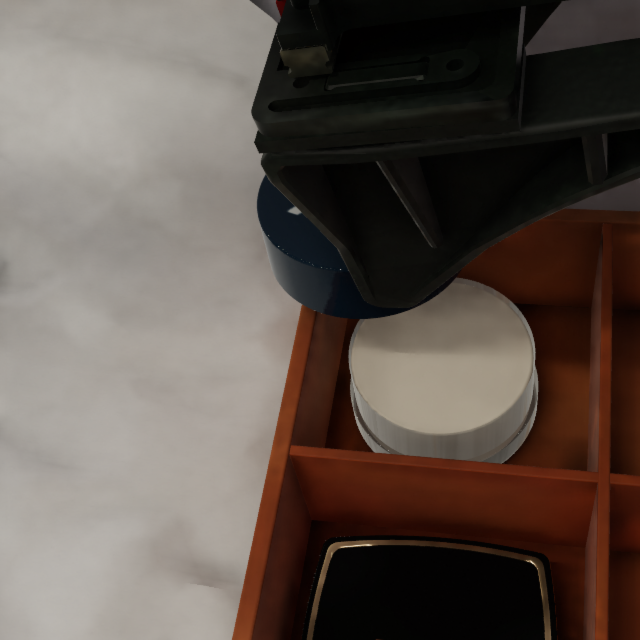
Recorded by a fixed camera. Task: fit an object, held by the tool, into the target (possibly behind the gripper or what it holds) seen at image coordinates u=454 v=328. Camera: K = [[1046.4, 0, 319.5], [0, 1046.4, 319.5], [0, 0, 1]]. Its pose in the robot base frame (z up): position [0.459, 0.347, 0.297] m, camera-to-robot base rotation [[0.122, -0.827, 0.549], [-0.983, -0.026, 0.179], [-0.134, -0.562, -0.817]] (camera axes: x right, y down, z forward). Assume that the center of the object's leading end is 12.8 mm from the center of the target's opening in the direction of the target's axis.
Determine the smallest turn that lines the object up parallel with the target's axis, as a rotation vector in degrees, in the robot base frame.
[1, -5, 0]
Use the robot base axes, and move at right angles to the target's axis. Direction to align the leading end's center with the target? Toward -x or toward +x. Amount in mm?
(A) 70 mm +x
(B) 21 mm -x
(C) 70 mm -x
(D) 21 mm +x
B
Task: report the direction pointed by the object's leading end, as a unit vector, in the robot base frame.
[-0.08, -0.01, -1.00]
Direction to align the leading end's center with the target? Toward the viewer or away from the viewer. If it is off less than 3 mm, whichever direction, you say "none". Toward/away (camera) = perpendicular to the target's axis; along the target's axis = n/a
toward
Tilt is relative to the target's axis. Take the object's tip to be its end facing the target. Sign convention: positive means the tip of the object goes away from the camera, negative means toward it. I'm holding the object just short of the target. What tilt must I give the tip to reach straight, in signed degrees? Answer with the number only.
5
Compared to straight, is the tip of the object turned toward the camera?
Yes
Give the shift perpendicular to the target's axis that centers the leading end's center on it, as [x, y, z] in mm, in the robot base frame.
[-21.2, -25.2, 0.0]
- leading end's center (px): (368, 240)
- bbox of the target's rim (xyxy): [289, 211, 604, 472]
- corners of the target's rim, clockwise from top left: (336, 211), (604, 222), (599, 472), (289, 445)
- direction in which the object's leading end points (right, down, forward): [0.14, 0.63, 0.77]
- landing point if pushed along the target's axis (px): (373, 267)
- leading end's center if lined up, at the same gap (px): (452, 302)
